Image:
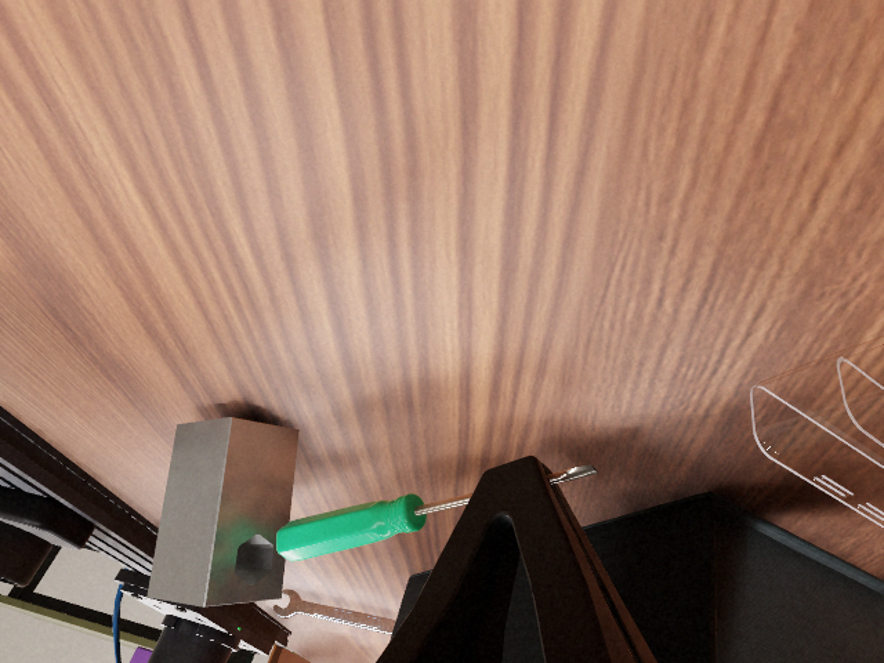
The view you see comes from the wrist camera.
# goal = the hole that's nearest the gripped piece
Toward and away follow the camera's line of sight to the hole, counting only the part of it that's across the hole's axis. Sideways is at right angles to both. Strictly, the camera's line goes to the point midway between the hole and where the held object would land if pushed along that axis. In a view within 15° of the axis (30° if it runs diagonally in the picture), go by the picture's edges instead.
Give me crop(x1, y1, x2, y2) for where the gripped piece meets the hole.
crop(190, 423, 430, 663)
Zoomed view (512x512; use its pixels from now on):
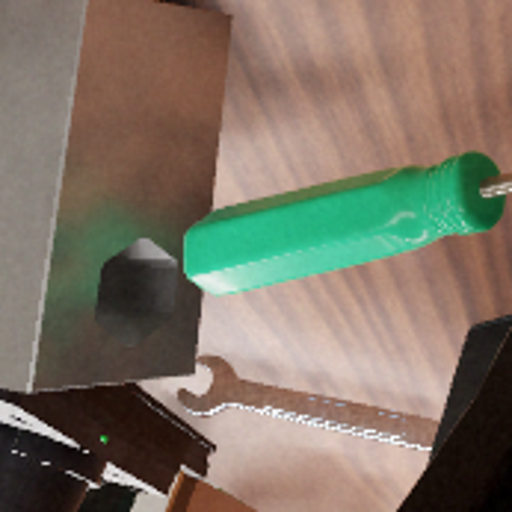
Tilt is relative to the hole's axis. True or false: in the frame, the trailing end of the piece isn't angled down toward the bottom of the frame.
True
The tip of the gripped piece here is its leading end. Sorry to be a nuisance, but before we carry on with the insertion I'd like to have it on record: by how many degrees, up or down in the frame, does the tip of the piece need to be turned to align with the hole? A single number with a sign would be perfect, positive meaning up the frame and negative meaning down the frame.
+10°
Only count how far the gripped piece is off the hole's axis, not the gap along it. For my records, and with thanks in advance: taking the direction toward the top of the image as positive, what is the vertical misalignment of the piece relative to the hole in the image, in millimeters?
+5.4 mm
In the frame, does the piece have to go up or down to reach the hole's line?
It has to go down in the frame.
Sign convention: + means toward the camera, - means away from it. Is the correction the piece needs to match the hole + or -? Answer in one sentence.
The correction is +.
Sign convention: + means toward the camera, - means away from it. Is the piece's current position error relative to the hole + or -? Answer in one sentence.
The error is -.
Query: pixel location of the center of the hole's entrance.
(137,291)
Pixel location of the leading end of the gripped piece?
(205,255)
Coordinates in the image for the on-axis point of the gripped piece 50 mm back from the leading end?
(476,191)
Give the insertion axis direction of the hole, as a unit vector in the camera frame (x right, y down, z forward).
[-0.81, 0.17, 0.56]
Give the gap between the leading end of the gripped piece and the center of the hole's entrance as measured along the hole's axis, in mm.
5.5 mm
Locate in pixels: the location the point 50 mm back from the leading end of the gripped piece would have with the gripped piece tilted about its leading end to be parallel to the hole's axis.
(484,272)
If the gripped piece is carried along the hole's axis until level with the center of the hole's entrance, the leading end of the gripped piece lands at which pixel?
(179,253)
